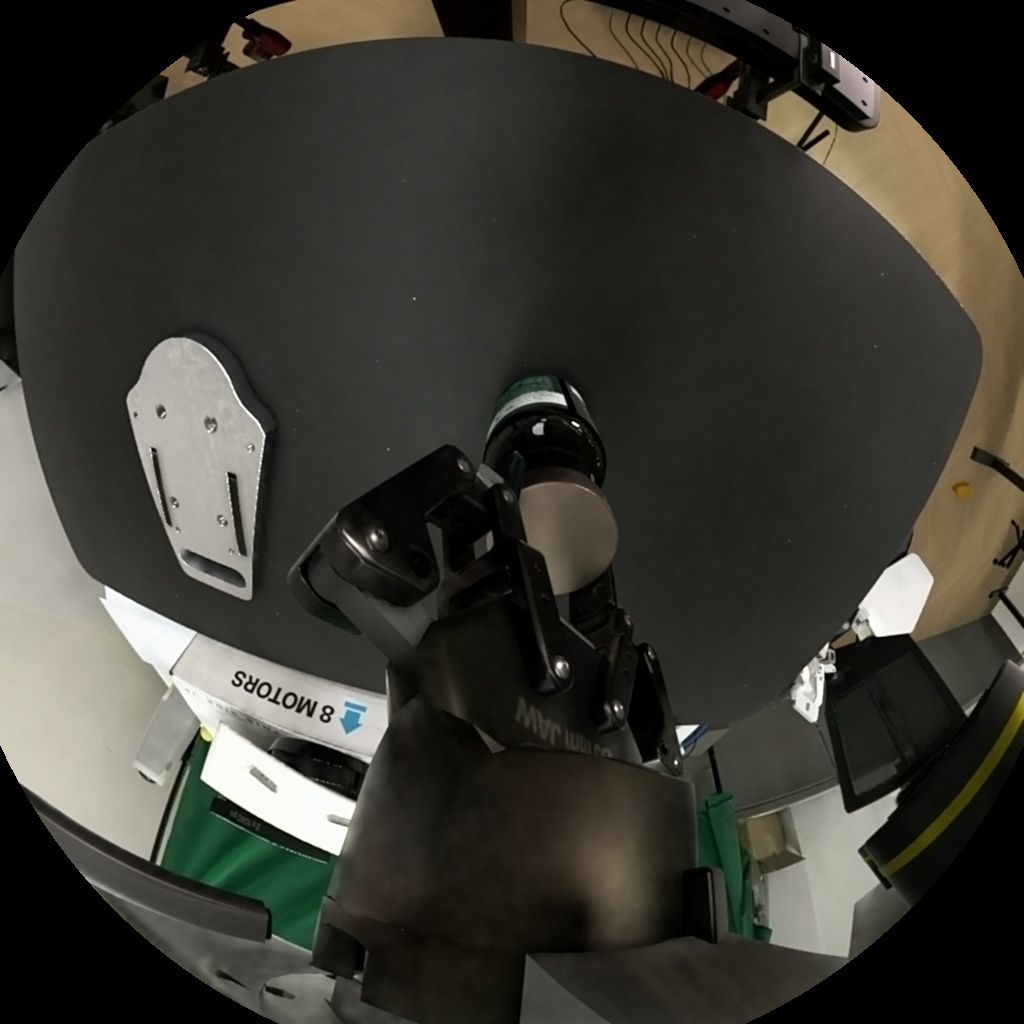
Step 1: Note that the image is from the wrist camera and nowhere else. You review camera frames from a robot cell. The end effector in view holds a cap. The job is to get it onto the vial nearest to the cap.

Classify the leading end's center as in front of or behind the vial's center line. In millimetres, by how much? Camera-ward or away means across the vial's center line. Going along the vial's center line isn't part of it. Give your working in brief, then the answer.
Leading end at [550, 522], vial at [547, 495]
Gap along the axis ≈ 5.3 mm
Pushed straight on, it lands at [549, 516]
Its miss has a component of 20.9 px away from the viewer
Scale that way ≈ 1.89 px/mm
Offset = 20.9 / 1.89 = 11.1 mm
=> 11.1 mm behind

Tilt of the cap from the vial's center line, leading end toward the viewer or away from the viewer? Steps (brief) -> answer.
If it were straight, the cap would be seen about 34° from end-on
It's seen about 29° from end-on
Its rear end leans 34 - 29 = 5° toward the viewer, so its leading end points away from the viewer
=> away

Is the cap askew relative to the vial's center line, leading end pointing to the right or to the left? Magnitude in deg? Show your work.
Leading end at [550, 522]
10 mm back along its center line: [551, 534]
If it were straight, that would be at [551, 536]
The difference has a component of 0.3 px to the right
At about 2.35 px/mm, that's 0.3 / 2.35 = 0.1 mm
Its rear end leans asin(0.1 / 10) = 1° that way, so its leading end points to the left
=> 1° left
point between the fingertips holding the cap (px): [550, 513]
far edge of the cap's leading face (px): [554, 572]
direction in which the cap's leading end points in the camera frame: [0.03, -0.45, 0.89]
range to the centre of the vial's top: 17.2 cm
